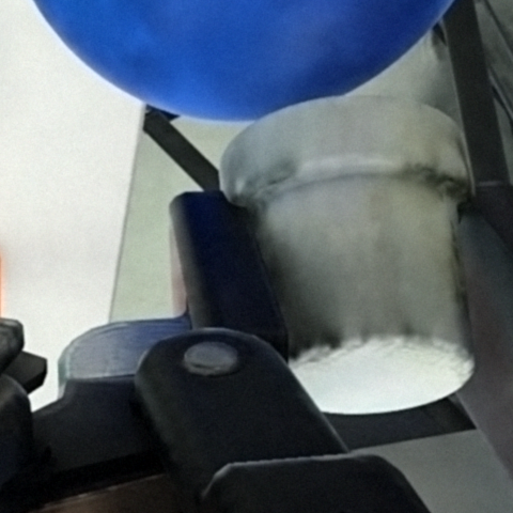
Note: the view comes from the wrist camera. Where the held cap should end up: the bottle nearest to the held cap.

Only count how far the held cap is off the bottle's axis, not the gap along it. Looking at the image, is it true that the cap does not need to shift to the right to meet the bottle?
Yes
